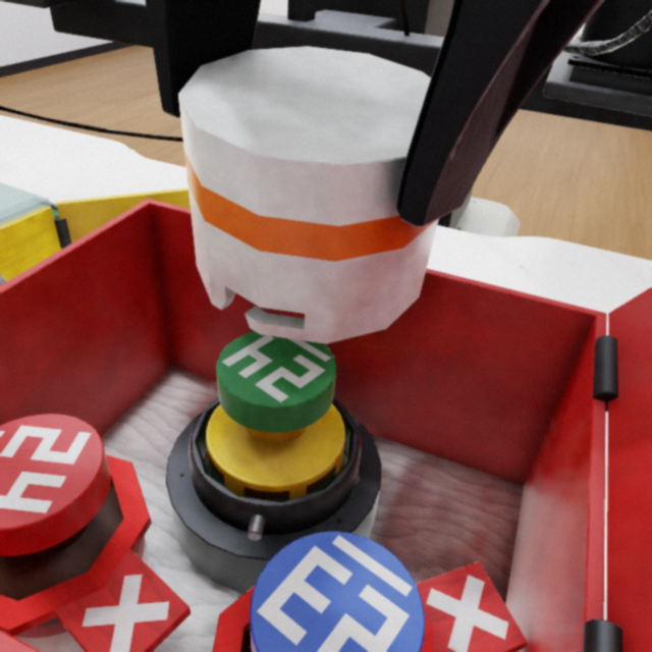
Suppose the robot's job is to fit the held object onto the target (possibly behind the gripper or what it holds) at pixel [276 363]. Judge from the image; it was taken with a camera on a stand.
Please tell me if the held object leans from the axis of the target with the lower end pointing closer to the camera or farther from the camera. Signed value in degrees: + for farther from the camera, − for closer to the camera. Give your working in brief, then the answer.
If it were straight, the held object would be seen about 60° from end-on
It's seen about 52° from end-on
Its tail end leans 60 - 52 = 8° closer to the camera, so its lower end points farther from the camera
Answer: 8
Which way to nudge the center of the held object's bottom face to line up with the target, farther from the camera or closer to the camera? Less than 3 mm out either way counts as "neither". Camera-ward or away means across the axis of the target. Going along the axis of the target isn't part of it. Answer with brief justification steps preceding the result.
Lower end at (311, 263), target at (276, 363)
Gap along the axis ≈ 19.7 mm
Pushed straight on, it lands at (308, 319)
Its miss has a component of 44.7 px farther from the camera
Scale that way ≈ 2.12 px/mm
Offset = 44.7 / 2.12 = 21.1 mm
Answer: closer
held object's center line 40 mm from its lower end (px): (320, 130)
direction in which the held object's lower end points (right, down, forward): [-0.07, 0.72, 0.69]
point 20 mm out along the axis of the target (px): (277, 303)
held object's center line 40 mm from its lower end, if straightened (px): (318, 121)
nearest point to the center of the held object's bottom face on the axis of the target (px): (277, 304)
